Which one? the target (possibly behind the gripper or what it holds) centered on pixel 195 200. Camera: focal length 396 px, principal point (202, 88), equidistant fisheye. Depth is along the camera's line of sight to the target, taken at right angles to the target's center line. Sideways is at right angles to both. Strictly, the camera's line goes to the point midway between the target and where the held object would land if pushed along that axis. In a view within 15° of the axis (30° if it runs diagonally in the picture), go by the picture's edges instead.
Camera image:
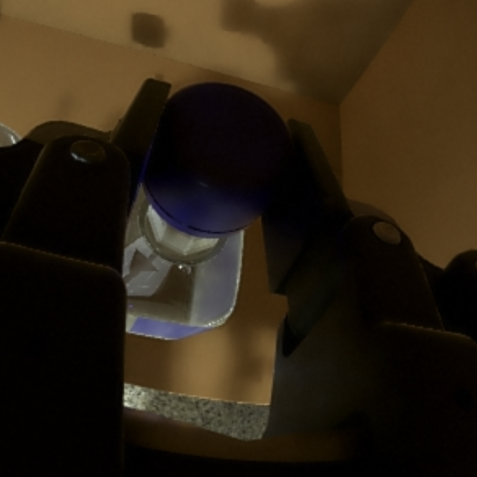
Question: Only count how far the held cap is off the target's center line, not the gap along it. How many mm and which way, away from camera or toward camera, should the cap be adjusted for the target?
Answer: 5.6 mm away from the camera.
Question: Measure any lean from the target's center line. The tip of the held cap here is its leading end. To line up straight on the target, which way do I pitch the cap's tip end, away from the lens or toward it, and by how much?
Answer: Away from the lens, 5.1°
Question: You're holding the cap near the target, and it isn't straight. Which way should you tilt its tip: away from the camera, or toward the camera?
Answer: away
